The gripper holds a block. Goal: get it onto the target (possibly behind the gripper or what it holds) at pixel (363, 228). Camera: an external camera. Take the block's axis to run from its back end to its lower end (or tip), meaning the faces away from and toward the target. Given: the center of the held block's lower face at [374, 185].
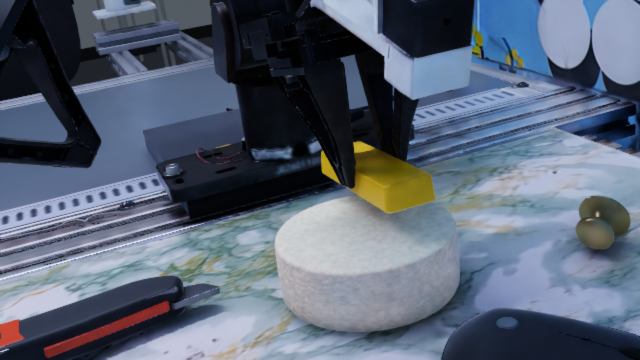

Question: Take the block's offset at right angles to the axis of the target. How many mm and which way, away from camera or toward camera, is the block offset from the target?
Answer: 24.6 mm away from the camera.

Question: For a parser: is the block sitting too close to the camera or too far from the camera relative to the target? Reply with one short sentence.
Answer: It is too far from the camera.

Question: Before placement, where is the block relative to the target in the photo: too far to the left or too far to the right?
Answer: It's too far to the right.

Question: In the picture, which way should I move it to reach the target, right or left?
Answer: left

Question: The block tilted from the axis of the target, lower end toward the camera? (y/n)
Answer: yes

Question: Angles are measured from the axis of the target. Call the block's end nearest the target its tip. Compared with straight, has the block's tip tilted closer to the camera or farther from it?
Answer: Closer to the camera.
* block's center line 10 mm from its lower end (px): [372, 169]
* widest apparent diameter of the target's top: 181 px
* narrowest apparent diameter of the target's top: 78 px
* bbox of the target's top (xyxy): [275, 192, 455, 272]
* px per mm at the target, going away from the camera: 0.8
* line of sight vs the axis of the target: 65°
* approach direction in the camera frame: [0.13, 0.92, 0.36]
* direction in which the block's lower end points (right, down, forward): [0.14, 0.94, 0.31]
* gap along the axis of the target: 14.6 mm
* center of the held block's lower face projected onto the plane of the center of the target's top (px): [376, 208]
